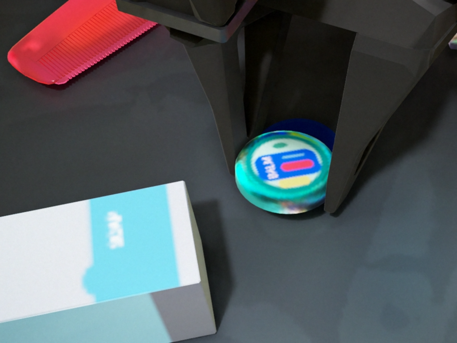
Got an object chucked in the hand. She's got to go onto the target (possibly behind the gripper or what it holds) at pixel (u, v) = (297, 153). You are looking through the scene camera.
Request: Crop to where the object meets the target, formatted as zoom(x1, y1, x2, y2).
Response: zoom(200, 100, 420, 320)
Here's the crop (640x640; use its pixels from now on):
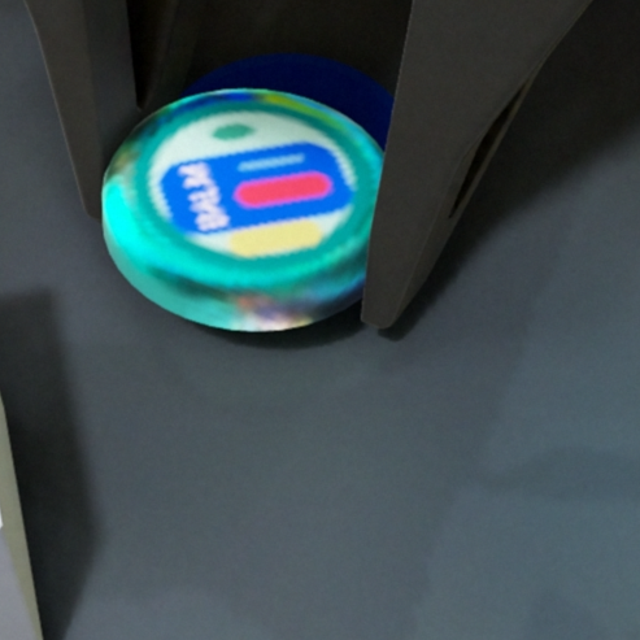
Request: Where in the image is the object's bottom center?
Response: (249, 219)
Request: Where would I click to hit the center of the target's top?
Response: (282, 156)
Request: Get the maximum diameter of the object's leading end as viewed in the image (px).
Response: 294
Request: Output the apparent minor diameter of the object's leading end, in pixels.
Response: 209
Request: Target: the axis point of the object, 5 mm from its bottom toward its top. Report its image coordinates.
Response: (251, 191)
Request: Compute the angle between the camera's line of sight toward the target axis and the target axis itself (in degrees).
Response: 36
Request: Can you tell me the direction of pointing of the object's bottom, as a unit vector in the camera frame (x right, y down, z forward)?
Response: [0.01, 0.70, 0.71]
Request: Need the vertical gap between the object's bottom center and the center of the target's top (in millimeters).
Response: 7
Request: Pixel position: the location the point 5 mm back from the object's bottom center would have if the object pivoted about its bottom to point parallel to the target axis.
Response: (247, 196)
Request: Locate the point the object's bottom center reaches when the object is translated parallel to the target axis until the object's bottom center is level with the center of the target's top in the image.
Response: (251, 252)
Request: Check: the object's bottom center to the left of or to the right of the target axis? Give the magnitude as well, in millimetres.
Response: 5 mm left
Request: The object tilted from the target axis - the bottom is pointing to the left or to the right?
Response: left
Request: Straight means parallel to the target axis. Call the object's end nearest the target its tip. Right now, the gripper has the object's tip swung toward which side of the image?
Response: Left
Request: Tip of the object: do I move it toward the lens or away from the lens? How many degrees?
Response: Away from the lens, 10°
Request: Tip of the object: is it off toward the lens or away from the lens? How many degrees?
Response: Toward the lens, 10°
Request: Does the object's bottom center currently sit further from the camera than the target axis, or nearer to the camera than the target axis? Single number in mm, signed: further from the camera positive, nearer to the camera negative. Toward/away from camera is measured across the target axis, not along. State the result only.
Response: -15
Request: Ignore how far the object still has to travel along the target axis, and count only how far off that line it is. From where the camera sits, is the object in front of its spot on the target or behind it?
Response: in front
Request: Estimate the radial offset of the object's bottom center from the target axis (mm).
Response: 15
